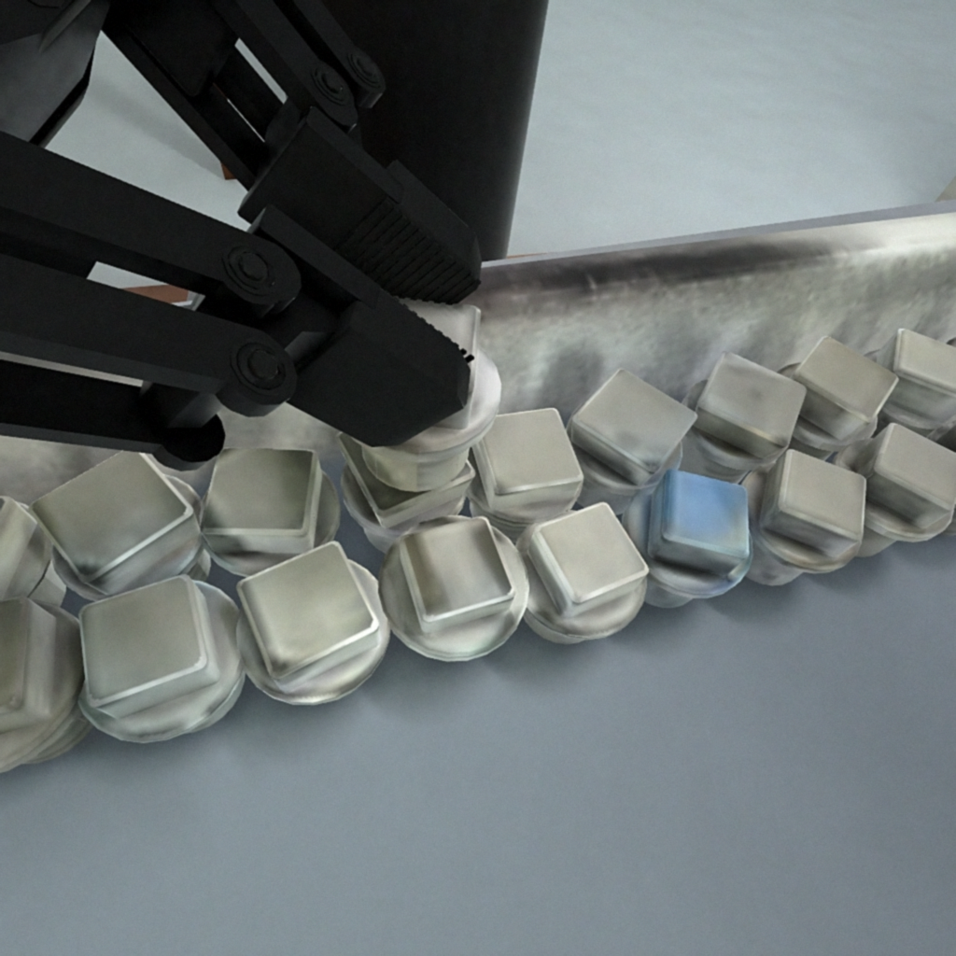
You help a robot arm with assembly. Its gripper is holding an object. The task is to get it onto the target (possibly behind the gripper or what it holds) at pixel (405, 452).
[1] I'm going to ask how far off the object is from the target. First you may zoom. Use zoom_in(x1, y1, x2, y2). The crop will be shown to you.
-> zoom_in(300, 320, 620, 640)
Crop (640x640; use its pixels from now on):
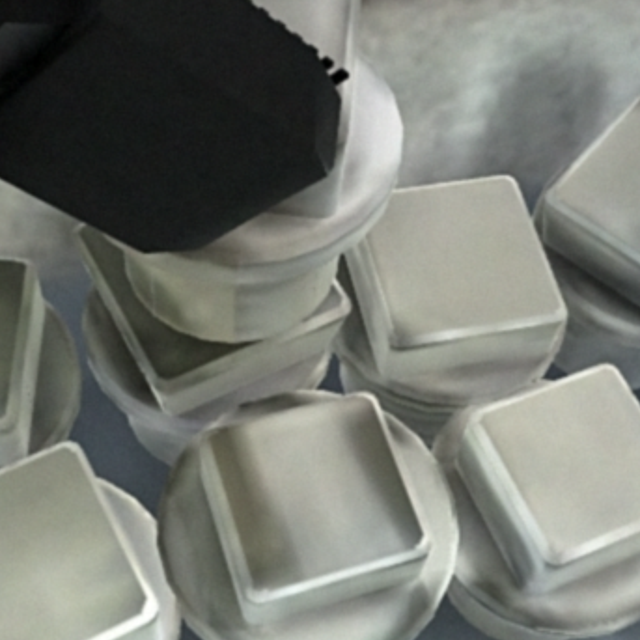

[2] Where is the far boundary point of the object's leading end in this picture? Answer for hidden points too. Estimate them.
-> x=232, y=174

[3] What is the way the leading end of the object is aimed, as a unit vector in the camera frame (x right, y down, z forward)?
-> [-0.10, 0.53, 0.84]

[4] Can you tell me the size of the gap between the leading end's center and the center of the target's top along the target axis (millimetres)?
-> 5.0 mm

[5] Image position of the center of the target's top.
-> x=210, y=265

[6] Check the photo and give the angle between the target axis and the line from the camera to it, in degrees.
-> 34 degrees

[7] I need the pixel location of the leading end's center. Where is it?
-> x=231, y=257

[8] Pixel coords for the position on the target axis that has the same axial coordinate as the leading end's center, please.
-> x=210, y=235

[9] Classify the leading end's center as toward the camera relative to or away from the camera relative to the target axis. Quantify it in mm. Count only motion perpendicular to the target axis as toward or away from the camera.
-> Toward, 2.5 mm

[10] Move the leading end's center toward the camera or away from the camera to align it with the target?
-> Away

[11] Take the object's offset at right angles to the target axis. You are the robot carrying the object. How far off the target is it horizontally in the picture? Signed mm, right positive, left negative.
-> +2.0 mm

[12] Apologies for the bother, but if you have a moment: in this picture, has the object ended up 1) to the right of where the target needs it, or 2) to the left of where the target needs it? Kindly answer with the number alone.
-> 1

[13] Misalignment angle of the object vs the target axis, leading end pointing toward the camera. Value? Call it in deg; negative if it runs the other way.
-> 0

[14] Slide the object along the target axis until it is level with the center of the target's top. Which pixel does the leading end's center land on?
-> x=231, y=286
